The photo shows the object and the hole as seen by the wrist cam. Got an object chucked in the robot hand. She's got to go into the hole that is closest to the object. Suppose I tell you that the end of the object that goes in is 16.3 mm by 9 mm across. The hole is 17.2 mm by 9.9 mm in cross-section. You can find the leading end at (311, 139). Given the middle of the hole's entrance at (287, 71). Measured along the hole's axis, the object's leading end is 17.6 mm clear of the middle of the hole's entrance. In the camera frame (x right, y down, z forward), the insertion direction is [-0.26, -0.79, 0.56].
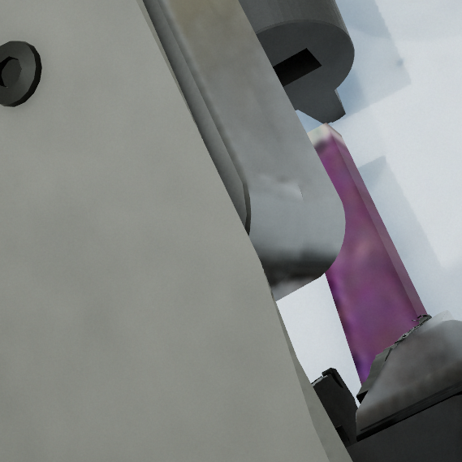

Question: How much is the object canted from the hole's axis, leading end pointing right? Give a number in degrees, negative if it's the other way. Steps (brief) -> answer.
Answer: Leading end at (311, 139)
50 mm back along its center line: (379, 309)
If it were straight, that would be at (369, 313)
The difference has a component of 11.4 px right
At about 4.33 px/mm, that's 11.4 / 4.33 = 2.6 mm
Its back end leans asin(2.6 / 50) = 3° that way, so its leading end points left
Final answer: -3

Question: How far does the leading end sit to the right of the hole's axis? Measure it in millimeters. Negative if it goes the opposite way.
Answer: +0.6

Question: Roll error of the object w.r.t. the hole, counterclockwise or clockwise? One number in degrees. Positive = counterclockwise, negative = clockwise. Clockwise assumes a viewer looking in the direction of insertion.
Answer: +3

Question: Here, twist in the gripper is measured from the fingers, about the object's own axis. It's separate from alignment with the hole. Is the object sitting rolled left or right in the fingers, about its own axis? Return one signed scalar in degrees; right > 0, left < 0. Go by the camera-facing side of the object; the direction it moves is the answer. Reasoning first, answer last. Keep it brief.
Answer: Across its leading end, its midline runs from (291, 151) to (332, 126)
Square in the fingers, that would run from (291, 151) to (333, 126)
So it's rolled about 1° left
Final answer: -1

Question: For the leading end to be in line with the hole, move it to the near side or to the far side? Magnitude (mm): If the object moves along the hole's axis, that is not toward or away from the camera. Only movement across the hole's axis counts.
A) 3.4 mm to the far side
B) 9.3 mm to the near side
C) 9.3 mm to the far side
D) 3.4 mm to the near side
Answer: B

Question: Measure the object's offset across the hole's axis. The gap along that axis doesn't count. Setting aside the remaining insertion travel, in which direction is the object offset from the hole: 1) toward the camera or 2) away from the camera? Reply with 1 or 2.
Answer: 2

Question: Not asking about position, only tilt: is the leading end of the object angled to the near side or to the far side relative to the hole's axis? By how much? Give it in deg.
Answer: Far side, 1°
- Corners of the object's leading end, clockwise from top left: (283, 146), (325, 119), (340, 132), (299, 157)
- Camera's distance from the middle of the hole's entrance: 18.5 cm
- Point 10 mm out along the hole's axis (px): (296, 99)
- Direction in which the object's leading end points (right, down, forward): [-0.30, -0.76, 0.57]
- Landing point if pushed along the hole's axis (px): (295, 90)
